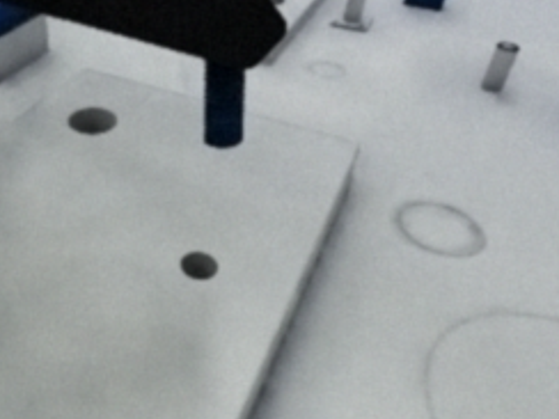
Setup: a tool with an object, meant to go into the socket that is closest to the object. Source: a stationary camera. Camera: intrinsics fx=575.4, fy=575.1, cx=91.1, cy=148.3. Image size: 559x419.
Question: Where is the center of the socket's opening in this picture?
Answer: (199, 265)
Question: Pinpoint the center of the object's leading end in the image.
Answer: (223, 140)
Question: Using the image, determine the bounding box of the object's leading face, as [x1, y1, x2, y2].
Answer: [204, 132, 243, 148]
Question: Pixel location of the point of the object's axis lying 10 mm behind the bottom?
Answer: (224, 97)
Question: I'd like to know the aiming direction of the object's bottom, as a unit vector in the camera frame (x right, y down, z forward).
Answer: [0.08, 0.90, 0.43]
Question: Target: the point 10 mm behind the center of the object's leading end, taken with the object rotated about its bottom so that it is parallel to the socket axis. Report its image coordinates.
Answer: (228, 100)
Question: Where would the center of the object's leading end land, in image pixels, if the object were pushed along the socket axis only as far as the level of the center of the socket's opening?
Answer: (208, 256)
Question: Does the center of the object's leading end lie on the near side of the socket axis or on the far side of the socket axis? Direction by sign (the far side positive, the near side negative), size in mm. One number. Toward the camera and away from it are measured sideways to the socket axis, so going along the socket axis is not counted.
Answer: 3.6
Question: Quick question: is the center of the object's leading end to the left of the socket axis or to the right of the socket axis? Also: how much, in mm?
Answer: 2.0 mm right
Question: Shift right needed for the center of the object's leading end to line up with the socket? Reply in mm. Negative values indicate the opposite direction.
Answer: -2.0
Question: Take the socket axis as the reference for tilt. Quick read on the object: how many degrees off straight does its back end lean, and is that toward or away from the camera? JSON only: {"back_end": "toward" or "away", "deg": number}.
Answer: {"back_end": "away", "deg": 9}
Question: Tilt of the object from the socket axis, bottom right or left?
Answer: Right
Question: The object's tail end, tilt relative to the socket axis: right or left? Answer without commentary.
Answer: Left
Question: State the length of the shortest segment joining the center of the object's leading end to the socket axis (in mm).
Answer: 4.1
